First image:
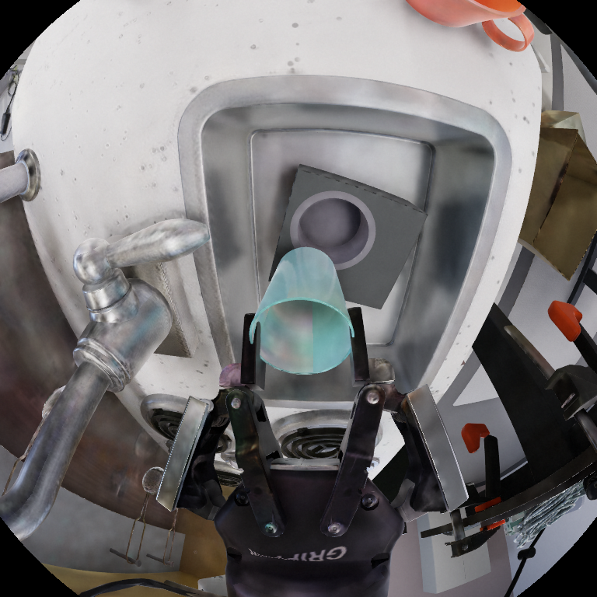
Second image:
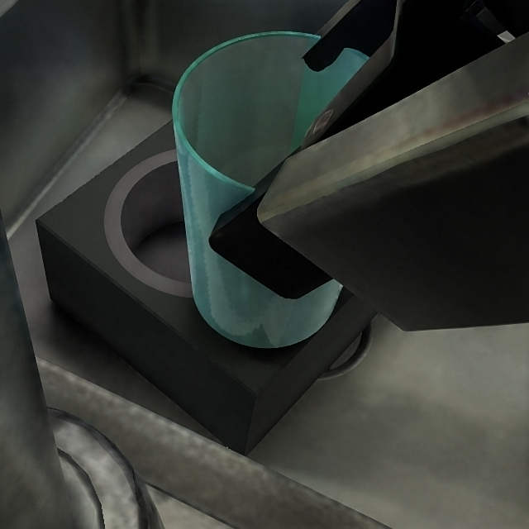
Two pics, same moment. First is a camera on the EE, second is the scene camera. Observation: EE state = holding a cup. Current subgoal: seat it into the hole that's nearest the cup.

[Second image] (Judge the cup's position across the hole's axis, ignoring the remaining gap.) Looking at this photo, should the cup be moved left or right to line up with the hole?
It should be moved left.
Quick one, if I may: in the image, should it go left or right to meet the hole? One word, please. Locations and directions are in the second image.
left
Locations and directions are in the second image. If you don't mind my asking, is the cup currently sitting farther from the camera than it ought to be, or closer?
closer
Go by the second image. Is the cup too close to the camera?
Yes.
